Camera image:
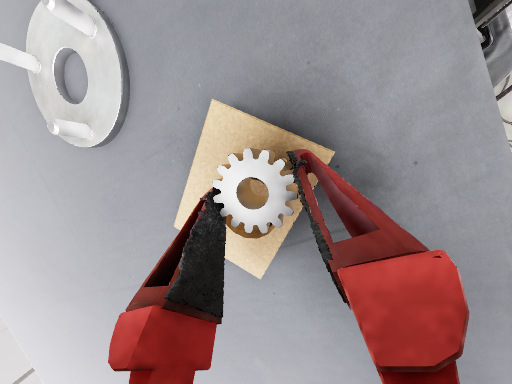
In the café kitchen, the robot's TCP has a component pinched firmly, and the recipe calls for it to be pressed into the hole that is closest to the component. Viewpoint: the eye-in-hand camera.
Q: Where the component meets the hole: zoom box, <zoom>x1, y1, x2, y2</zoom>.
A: <zoom>180, 30, 400, 250</zoom>
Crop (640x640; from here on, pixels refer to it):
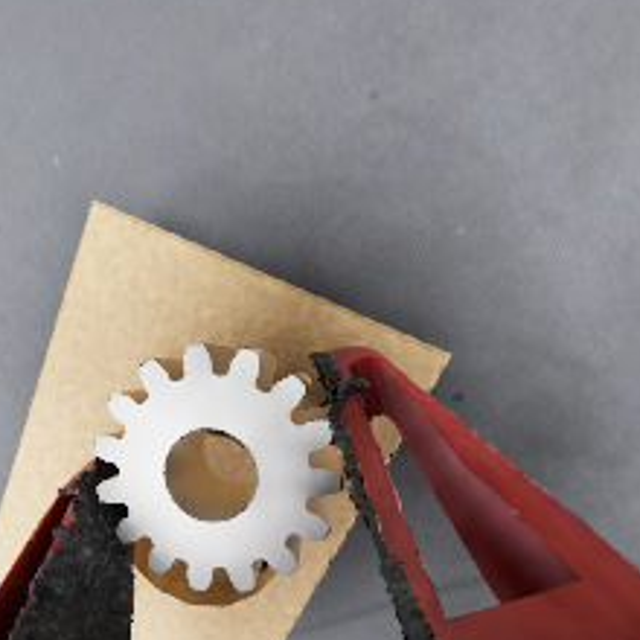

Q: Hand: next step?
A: Tilt the component's rear end 2 degrees left, pivoting on its leading end. Move the component 11.8 mm left and 20.4 mm down in the image. Then guide it straight in.
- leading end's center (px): [238, 448]
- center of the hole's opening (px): [198, 522]
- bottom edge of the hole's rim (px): [199, 606]
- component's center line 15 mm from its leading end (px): [223, 463]
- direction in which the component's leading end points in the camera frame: [0.22, -0.23, 0.95]
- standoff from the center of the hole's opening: 7.9 mm
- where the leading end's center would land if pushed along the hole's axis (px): [245, 444]
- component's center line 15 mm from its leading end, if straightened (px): [220, 460]
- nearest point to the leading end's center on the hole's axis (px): [188, 533]
